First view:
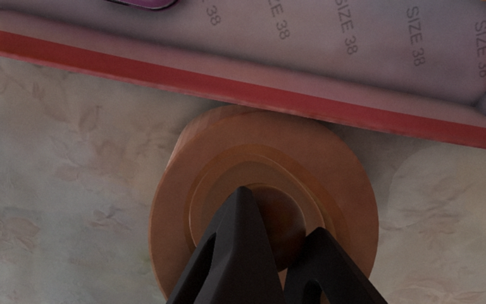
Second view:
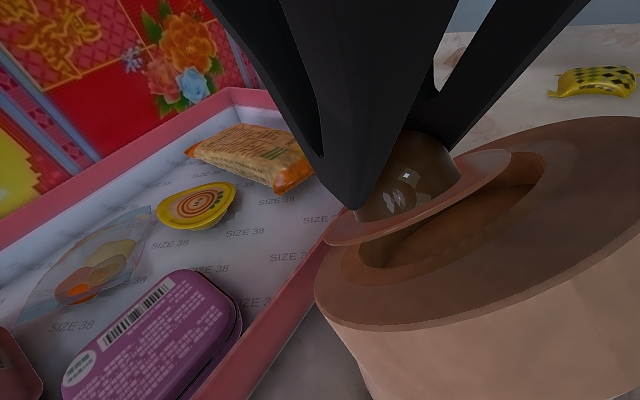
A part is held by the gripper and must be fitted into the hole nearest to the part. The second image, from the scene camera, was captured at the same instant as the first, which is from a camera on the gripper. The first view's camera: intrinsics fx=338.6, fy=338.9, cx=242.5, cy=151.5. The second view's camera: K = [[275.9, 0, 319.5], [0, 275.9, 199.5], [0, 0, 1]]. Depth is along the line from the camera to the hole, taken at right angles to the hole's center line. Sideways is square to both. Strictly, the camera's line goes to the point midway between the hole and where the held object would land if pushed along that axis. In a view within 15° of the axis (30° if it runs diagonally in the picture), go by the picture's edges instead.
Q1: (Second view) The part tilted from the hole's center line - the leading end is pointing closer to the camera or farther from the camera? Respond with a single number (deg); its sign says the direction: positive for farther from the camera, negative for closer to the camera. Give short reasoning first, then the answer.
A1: Leading end at (408, 196)
10 mm back along its center line: (392, 162)
If it were straight, that would be at (388, 164)
The difference has a component of 0.3 px farther from the camera
At about 0.61 px/mm, that's 0.3 / 0.61 = 0.5 mm
Its rear end leans asin(0.5 / 10) = 3° that way, so its leading end points closer to the camera
=> -3
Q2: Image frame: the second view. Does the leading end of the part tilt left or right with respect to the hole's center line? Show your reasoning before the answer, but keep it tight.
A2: Leading end at (408, 196)
10 mm back along its center line: (392, 162)
If it were straight, that would be at (388, 164)
The difference has a component of 4.4 px right
At about 4.05 px/mm, that's 4.4 / 4.05 = 1.1 mm
Its rear end leans asin(1.1 / 10) = 6° that way, so its leading end points left
=> left
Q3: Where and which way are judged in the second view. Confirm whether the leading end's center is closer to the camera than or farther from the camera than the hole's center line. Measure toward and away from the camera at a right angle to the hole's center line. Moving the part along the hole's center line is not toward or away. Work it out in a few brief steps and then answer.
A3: The second view: leading end at (408, 196), hole at (439, 206)
The first view: leading end at (262, 224), hole at (272, 228)
Let g be the gap along the axis, d the offset away from the second view's camera, and s the offset to the right in the second view
s ≈ -5.3 mm
In the second view it looks 5.7 mm out along the axis: 0.93 g + 0.35 d + 0.01 s = 5.7
In the first view it looks 0.2 mm across the axis (down is positive): -0.83 d + 0.56 s = 0.2
Solving: g = 7.6 mm, d = -3.8 mm
=> closer
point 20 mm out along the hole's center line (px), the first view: (293, 239)
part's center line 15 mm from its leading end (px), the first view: (282, 235)
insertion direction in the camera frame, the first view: [-0.22, 0.07, 0.97]
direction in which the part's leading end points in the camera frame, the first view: [-0.31, -0.01, 0.95]
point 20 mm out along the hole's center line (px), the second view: (400, 144)
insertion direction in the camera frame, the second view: [0.56, 0.82, 0.13]
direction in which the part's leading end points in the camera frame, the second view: [0.46, 0.88, 0.11]
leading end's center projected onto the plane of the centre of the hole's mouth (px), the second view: (423, 220)
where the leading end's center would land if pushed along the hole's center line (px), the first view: (256, 221)
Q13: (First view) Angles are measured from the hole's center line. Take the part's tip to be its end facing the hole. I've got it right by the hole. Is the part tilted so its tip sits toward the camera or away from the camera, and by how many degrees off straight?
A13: Tip toward the camera, 7°
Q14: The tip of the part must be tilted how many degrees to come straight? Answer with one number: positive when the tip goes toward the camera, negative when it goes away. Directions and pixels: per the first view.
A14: -7°
